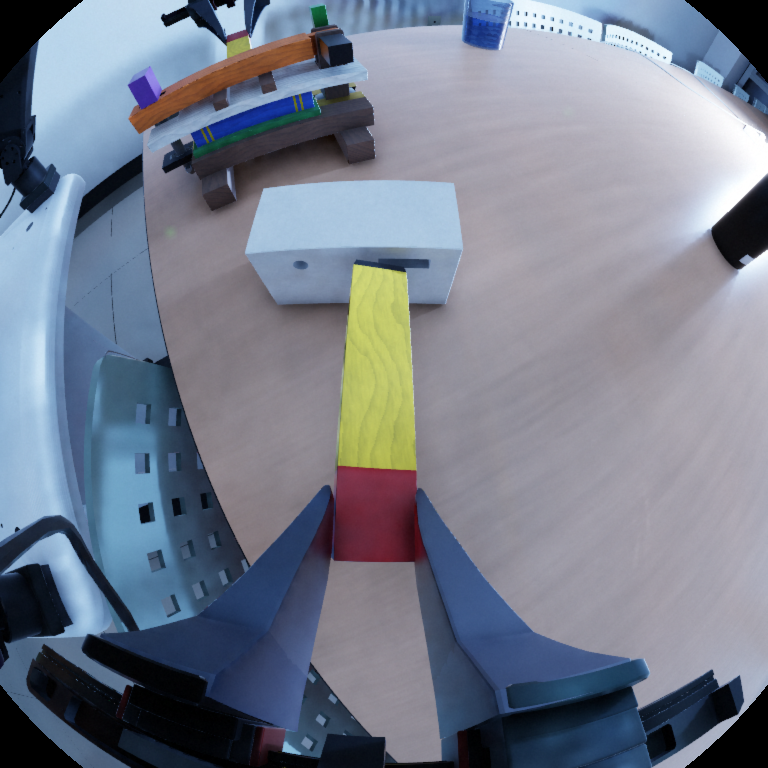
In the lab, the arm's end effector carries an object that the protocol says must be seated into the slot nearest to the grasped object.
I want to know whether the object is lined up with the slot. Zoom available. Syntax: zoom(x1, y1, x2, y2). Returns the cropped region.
zoom(250, 200, 580, 530)
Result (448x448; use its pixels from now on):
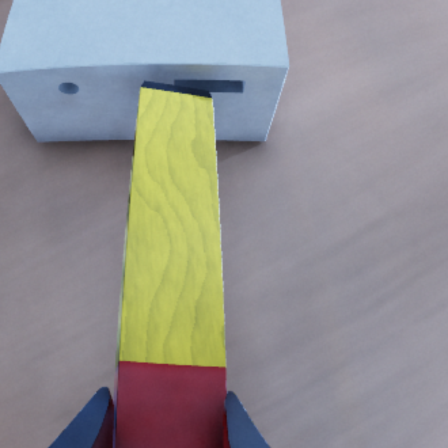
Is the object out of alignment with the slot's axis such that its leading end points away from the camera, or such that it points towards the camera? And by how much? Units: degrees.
13° away
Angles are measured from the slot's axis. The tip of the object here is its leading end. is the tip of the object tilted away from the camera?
yes
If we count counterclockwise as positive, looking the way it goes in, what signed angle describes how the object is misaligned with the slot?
-12°
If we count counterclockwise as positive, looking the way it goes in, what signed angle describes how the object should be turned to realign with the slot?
12°
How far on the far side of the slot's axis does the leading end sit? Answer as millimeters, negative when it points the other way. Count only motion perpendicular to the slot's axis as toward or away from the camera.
-10.6
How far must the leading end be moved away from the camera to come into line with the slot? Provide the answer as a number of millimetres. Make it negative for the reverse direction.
10.6
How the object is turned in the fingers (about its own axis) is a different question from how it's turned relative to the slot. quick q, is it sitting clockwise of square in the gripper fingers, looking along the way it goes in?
yes
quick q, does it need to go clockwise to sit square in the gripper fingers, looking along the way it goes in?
no
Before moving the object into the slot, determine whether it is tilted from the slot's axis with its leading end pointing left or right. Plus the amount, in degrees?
0°
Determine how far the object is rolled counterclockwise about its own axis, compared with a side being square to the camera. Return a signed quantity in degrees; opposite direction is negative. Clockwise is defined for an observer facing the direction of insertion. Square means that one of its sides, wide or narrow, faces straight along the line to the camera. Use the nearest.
-10
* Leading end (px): [176, 86]
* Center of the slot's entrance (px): [209, 86]
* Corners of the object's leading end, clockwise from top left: [143, 79], [209, 89], [208, 93], [142, 83]
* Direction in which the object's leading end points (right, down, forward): [0.02, -0.89, 0.45]
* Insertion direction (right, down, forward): [0.02, -0.97, 0.25]
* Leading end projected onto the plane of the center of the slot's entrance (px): [177, 69]
